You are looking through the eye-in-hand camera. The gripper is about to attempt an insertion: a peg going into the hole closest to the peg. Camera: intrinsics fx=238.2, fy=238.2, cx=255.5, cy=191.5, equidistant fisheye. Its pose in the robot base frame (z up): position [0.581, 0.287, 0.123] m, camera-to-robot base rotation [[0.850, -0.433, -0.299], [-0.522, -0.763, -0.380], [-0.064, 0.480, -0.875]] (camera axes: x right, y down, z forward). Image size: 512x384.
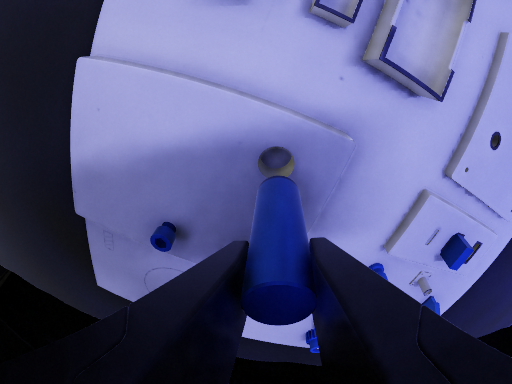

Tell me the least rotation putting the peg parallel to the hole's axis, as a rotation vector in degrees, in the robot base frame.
[2, 0, 0]

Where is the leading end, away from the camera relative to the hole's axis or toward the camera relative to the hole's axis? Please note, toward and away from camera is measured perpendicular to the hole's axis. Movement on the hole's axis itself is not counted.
Away

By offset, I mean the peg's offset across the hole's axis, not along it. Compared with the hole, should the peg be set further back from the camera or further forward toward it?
Further forward

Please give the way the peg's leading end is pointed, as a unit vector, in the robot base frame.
[0.00, -0.03, -1.00]

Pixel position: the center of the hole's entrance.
(276, 164)

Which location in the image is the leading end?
(278, 194)

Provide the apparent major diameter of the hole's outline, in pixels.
36 px

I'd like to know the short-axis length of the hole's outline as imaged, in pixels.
33 px

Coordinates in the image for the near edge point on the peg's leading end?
(277, 174)

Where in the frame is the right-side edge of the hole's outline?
(294, 163)

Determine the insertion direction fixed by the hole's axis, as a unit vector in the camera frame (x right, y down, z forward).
[0.06, -0.48, 0.88]

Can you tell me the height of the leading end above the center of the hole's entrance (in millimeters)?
24.5 mm

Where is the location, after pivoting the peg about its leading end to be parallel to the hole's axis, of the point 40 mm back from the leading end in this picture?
(280, 276)

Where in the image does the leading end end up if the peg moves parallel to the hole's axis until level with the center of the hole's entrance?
(277, 168)
